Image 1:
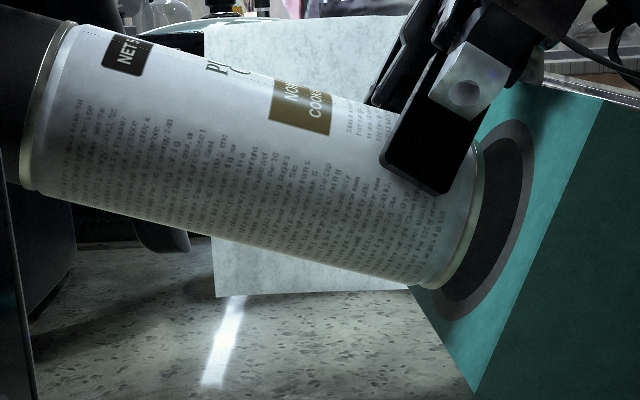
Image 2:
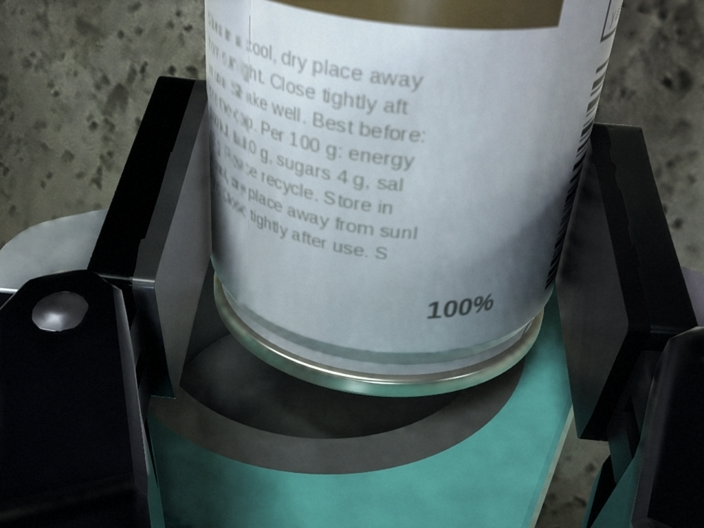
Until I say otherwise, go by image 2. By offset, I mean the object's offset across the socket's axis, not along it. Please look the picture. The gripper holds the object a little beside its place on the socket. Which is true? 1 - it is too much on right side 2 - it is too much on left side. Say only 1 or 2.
1

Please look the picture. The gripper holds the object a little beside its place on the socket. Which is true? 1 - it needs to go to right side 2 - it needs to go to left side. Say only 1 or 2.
2

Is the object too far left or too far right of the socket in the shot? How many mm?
Right, 8.6 mm

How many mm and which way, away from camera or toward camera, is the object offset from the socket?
1.1 mm toward the camera.

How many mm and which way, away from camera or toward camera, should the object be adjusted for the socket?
1.1 mm away from the camera.

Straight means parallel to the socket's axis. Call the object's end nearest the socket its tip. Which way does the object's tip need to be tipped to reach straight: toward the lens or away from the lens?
Away from the lens, by 4°.

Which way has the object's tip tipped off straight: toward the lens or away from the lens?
Toward the lens, by 4°.
